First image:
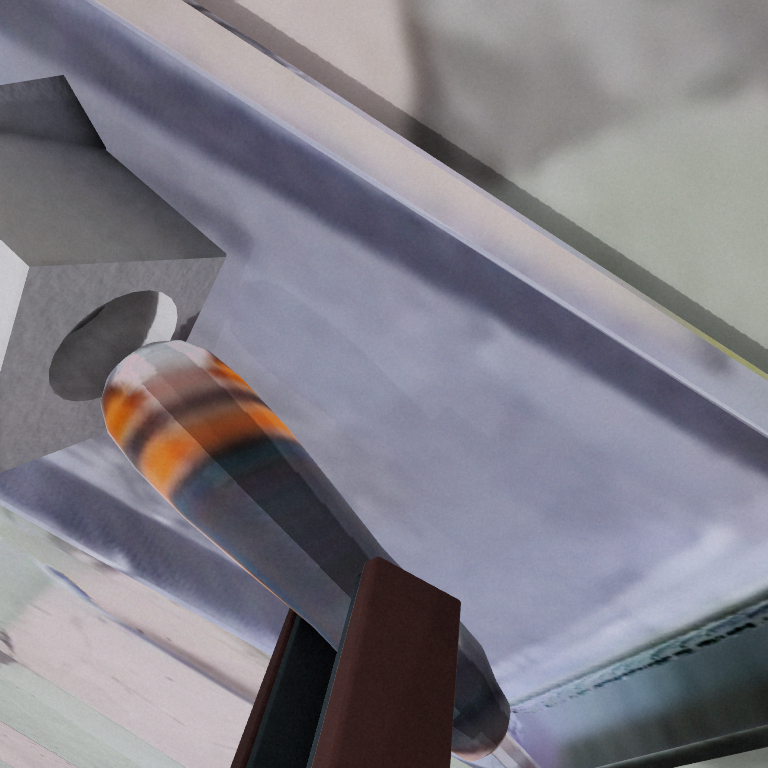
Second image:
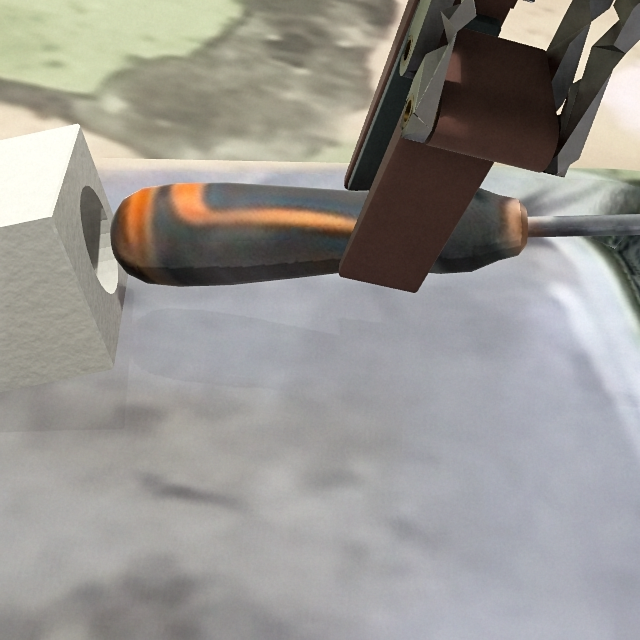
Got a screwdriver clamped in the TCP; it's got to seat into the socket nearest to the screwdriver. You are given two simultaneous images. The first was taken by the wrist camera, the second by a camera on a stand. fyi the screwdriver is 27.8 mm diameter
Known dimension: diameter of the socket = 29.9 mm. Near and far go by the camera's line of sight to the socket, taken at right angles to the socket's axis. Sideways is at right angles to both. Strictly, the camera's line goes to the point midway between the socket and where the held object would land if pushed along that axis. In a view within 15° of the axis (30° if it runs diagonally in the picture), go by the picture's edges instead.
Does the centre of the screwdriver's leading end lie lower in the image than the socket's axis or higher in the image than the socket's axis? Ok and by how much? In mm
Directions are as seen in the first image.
0 mm
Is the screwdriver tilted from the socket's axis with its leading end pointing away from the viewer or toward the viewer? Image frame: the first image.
toward
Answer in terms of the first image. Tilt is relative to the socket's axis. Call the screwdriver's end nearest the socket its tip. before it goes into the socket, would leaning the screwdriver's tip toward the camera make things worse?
yes
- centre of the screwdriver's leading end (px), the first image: (132, 361)
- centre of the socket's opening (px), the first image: (118, 347)
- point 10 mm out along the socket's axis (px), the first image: (150, 377)
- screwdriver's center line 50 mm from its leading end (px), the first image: (295, 531)
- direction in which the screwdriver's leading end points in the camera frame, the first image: [-0.69, -0.72, -0.01]
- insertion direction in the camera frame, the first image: [-0.75, -0.64, 0.16]
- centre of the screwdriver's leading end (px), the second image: (115, 236)
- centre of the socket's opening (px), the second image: (100, 239)
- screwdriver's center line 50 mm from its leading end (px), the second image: (296, 232)
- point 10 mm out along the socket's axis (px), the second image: (135, 232)
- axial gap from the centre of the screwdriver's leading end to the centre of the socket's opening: 4 mm
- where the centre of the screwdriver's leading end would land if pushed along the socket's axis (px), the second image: (99, 239)
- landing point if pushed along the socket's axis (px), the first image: (118, 348)
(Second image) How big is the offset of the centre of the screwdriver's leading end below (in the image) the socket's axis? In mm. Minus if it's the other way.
0
